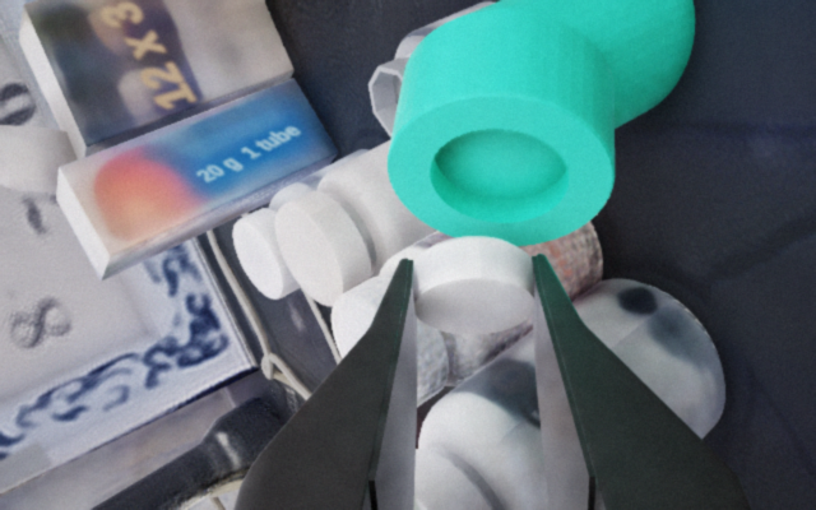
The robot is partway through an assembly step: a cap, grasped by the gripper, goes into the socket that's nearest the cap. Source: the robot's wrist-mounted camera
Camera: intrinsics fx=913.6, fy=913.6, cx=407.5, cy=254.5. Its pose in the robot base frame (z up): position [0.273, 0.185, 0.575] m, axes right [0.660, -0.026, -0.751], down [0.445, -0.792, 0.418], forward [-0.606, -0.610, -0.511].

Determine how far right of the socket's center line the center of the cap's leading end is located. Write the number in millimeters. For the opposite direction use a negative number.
-3.9
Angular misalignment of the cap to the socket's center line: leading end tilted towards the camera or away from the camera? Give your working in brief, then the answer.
If it were straight, the cap would be seen about 54° from end-on
It's seen about 60° from end-on
Its rear end leans 60 - 54 = 6° away from the camera, so its leading end points towards the camera
Final answer: Towards
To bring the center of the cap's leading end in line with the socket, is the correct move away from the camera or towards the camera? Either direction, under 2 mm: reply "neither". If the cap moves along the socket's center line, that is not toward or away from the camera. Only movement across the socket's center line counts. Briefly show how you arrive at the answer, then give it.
Leading end at (471, 264), socket at (498, 178)
Gap along the axis ≈ 11.4 mm
Pushed straight in, it lands at (476, 224)
Its miss has a component of 47.8 px away from the camera
Scale that way ≈ 2.91 px/mm
Offset = 47.8 / 2.91 = 16.4 mm
Final answer: Towards
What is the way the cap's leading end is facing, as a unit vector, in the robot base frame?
[-0.69, 0.37, -0.62]
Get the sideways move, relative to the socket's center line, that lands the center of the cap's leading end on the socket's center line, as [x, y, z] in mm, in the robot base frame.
[6.5, 15.6, 0.1]
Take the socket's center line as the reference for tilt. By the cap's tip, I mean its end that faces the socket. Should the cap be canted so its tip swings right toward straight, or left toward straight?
Right
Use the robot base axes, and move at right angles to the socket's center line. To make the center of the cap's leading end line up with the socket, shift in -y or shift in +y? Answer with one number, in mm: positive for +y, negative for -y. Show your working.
Move right ≈ 3.9 mm, along [0.75, -0.06, -0.66]
Move away from the camera ≈ -16.4 mm, along [-0.22, -0.96, -0.16]
y: 3.9 × -0.06 + -16.4 × -0.96 = 15.5 mm
Final answer: 15.5
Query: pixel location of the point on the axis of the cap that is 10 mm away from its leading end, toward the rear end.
(473, 304)
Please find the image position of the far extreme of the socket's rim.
(493, 222)
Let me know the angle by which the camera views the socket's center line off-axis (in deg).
48°
